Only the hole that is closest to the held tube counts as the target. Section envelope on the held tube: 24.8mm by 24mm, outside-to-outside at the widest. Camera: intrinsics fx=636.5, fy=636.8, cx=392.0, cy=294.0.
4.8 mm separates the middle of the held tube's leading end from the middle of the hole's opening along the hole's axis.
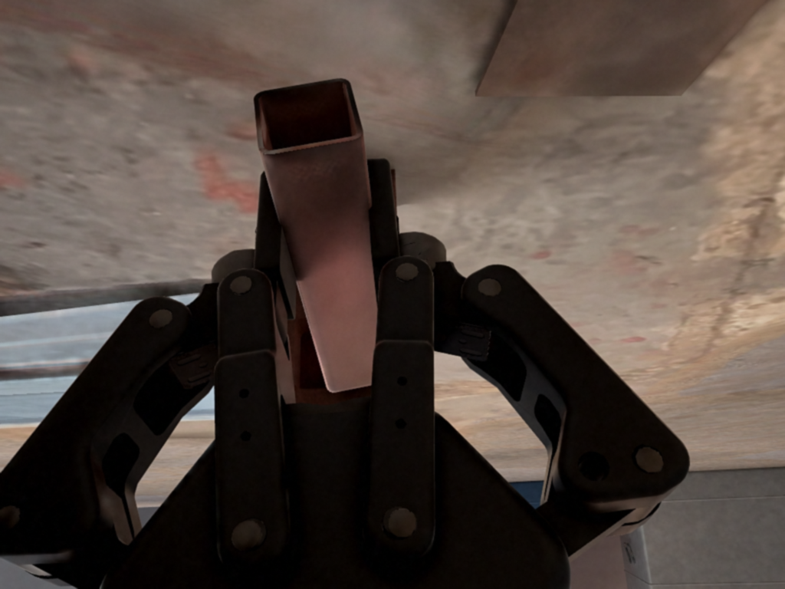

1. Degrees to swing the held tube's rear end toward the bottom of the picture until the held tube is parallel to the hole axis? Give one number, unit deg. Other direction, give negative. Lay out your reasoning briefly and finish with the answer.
Leading end at [355, 358]
50 mm back along its center line: [337, 271]
If it were straight, that would be at [348, 316]
The difference has a component of 48.2 px toward the top of the picture
At about 3.14 px/mm, that's 48.2 / 3.14 = 15.4 mm
Its rear end leans asin(15.4 / 50) = 18° that way, so its leading end points toward the bottom of the picture
Answer: 18
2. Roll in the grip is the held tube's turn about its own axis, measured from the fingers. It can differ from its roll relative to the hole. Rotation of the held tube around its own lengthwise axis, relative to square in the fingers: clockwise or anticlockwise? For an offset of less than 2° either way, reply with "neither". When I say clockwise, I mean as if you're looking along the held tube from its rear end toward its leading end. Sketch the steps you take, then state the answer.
Across its leading end, its midline runs from [323, 365] to [387, 352]
Square in the fingers, that would run from [322, 361] to [387, 355]
So it's rolled about 7° anticlockwise
Answer: Anticlockwise
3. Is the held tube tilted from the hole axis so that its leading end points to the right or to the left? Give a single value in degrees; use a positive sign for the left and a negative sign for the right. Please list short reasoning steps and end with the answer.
Leading end at [355, 358]
50 mm back along its center line: [337, 271]
If it were straight, that would be at [348, 316]
The difference has a component of 12.1 px to the left
At about 3.34 px/mm, that's 12.1 / 3.34 = 3.6 mm
Its rear end leans asin(3.6 / 50) = 4° that way, so its leading end points to the right
Answer: -4
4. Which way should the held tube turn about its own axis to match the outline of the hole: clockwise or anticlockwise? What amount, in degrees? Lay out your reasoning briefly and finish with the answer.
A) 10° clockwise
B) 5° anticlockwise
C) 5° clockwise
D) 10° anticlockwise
Across its leading end, its midline runs from [323, 365] to [387, 352]
Matched to the hole, that would run from [322, 360] to [387, 356]
So it's rolled about 10° anticlockwise
Answer: A
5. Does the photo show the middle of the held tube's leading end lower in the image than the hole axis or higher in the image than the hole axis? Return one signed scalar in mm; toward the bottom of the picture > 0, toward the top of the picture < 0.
3.9
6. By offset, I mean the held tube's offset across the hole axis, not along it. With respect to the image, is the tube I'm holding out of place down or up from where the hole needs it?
down
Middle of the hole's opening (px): [329, 351]
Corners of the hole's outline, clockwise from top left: [294, 317], [364, 315], [366, 386], [293, 389]
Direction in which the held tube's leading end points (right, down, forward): [0.06, 0.61, 0.79]
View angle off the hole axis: 16°
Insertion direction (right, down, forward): [-0.01, 0.34, 0.94]
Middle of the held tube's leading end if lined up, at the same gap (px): [328, 348]
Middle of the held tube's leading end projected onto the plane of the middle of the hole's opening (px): [355, 361]
